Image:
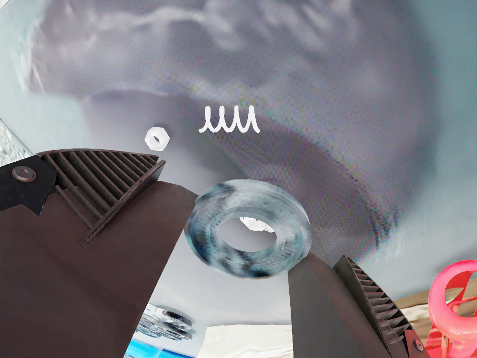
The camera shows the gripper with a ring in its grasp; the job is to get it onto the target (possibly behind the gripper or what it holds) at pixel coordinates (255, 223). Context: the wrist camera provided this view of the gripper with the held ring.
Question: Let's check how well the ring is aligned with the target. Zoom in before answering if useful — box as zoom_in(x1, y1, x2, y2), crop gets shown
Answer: zoom_in(160, 150, 330, 320)
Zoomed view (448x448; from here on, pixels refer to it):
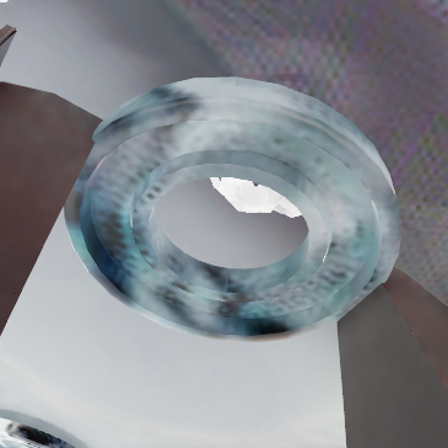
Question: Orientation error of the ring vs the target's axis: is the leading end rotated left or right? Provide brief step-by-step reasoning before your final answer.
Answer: Leading end at (232, 216)
10 mm back along its center line: (223, 266)
If it were straight, that would be at (219, 269)
The difference has a component of 3.5 px right
At about 7.47 px/mm, that's 3.5 / 7.47 = 0.5 mm
Its rear end leans asin(0.5 / 10) = 3° that way, so its leading end points left
Final answer: left
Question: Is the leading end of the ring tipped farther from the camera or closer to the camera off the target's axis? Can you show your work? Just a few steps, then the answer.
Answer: Leading end at (232, 216)
10 mm back along its center line: (223, 266)
If it were straight, that would be at (219, 269)
The difference has a component of 3.6 px closer to the camera
At about 4.42 px/mm, that's 3.6 / 4.42 = 0.8 mm
Its rear end leans asin(0.8 / 10) = 5° that way, so its leading end points farther from the camera
Final answer: farther
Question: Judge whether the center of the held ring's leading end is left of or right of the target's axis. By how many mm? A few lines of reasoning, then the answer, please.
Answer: Leading end at (232, 216), target at (252, 194)
Gap along the axis ≈ 5.4 mm
Pushed straight on, it lands at (238, 189)
Its miss has a component of 15.1 px left
Scale that way ≈ 6.59 px/mm
Offset = 15.1 / 6.59 = 2.3 mm
Final answer: 2.3 mm left
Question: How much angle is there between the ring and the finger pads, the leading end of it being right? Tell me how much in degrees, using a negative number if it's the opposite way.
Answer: -1
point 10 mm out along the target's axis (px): (242, 244)
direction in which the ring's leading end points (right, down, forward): [0.14, -0.51, 0.85]
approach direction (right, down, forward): [0.20, -0.57, 0.80]
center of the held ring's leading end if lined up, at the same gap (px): (247, 220)
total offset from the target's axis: 2.3 mm
